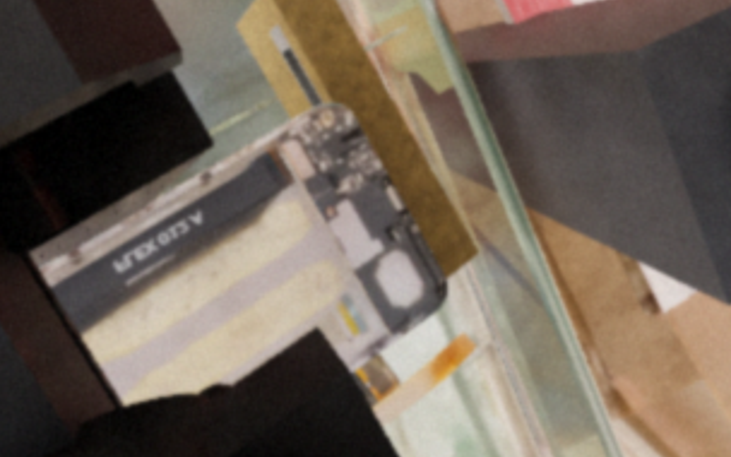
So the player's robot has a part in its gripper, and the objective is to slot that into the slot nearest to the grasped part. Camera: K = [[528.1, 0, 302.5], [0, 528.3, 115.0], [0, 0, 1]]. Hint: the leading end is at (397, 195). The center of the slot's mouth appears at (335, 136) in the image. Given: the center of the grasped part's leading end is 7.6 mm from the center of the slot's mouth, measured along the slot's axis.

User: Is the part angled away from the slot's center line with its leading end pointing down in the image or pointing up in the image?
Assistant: Down

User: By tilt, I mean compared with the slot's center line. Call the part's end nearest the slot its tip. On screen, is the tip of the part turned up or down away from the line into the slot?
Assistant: down

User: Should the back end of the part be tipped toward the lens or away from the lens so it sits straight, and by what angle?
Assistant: Toward the lens, 5°

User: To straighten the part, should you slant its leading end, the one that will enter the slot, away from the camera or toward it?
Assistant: away

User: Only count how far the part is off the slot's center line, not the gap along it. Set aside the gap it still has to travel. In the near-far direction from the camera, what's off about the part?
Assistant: It's too near the camera.

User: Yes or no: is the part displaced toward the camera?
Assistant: Yes

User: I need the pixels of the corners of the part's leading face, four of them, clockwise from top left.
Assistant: (342, 104), (348, 103), (452, 286), (442, 281)

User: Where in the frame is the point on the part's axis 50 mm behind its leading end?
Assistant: (247, 294)

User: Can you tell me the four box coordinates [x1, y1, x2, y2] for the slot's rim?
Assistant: [281, 47, 391, 221]

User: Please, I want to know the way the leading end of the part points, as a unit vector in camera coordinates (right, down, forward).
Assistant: [0.84, -0.50, 0.21]

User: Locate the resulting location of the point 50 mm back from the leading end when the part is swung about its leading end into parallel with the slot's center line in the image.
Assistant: (251, 301)

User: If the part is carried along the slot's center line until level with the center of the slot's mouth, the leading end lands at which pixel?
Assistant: (416, 181)
